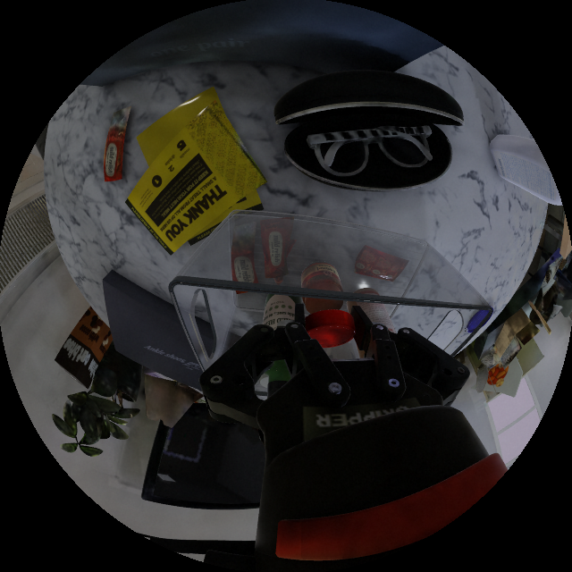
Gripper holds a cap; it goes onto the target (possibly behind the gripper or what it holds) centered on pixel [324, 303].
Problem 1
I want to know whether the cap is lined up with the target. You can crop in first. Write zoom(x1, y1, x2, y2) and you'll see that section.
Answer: zoom(260, 240, 390, 370)
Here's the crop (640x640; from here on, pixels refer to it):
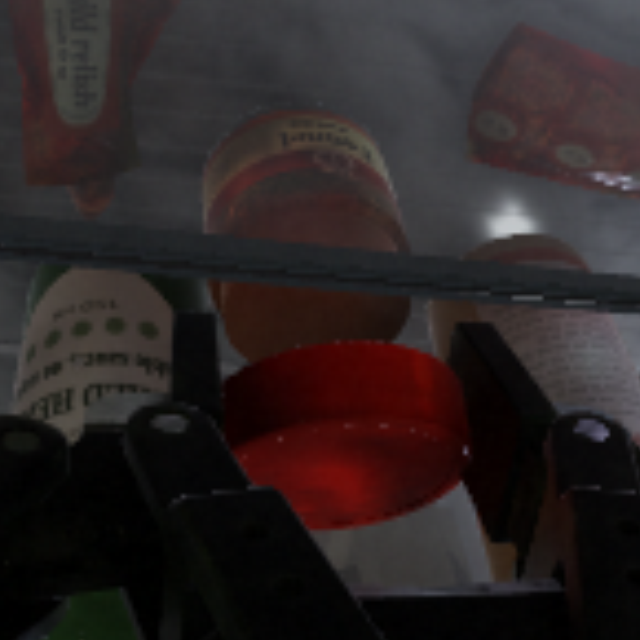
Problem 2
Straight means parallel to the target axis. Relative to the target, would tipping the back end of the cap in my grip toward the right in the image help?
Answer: Yes
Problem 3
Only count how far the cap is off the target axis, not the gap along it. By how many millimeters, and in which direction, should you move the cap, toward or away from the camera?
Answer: 16 mm away from the camera
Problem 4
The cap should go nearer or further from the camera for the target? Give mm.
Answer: Further, 16 mm.
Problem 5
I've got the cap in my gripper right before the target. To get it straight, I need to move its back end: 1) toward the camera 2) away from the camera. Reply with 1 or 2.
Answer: 1
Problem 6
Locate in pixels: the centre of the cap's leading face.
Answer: (332, 412)
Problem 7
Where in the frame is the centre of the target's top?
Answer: (317, 313)
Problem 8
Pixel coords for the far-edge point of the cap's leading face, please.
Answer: (342, 468)
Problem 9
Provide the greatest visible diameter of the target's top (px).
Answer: 189
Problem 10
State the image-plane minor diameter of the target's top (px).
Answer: 134
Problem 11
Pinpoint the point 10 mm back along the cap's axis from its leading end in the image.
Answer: (337, 465)
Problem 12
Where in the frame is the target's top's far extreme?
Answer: (328, 375)
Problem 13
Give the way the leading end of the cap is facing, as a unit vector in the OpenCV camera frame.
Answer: [0.02, -0.76, 0.65]
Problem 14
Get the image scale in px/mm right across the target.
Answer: 4.8
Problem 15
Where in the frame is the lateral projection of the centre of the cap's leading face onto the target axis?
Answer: (344, 466)
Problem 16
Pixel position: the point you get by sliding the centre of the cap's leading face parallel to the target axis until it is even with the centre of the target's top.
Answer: (305, 258)
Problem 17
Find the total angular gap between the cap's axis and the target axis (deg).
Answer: 11
